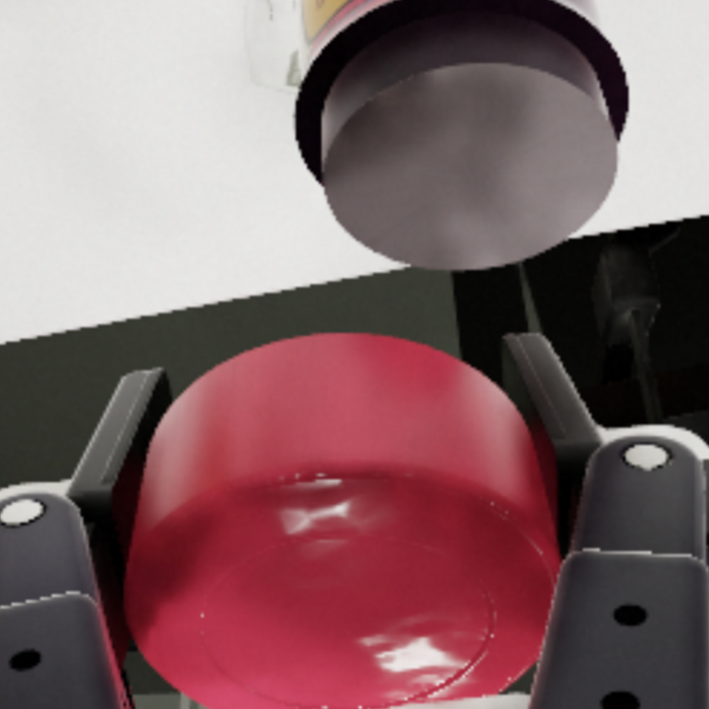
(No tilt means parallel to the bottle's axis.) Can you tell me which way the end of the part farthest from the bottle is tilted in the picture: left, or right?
Right
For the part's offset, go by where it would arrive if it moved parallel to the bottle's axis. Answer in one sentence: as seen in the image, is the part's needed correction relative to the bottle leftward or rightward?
Its needed correction is rightward.
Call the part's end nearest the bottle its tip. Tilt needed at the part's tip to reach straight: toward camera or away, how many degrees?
Toward, 21°
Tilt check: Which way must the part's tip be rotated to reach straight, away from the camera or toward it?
The tip must be rotated 21° toward the camera.
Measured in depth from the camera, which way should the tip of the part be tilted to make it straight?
Toward the camera
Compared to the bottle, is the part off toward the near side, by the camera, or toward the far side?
Toward the far side, 11.3 mm.
